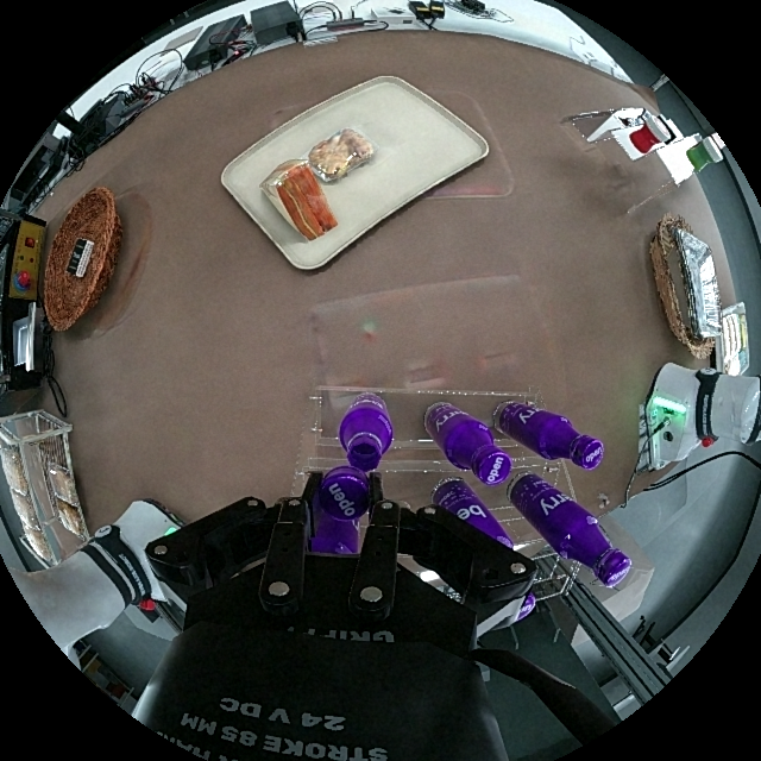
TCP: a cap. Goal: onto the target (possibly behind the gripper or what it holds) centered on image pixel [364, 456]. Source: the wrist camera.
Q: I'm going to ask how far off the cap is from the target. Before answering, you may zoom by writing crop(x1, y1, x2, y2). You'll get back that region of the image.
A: crop(270, 410, 400, 540)
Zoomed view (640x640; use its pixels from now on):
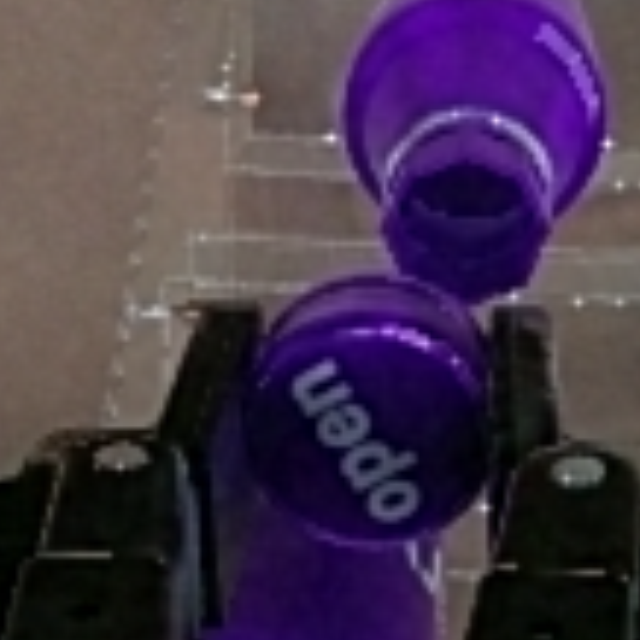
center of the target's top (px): (465, 230)
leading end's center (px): (378, 388)
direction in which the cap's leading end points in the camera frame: [-0.04, 0.05, 1.00]
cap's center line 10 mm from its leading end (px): (371, 416)
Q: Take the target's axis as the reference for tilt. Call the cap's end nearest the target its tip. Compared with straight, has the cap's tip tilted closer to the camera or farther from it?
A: Farther from the camera.
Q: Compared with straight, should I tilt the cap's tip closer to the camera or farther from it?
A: Closer to the camera.
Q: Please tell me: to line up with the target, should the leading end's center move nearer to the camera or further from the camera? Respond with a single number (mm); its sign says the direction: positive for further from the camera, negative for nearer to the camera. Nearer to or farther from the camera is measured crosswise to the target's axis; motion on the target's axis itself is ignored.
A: -9
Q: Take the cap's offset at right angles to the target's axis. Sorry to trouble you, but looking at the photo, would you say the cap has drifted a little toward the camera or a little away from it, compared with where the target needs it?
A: away
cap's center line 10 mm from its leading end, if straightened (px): (370, 426)
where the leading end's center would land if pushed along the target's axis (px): (398, 278)
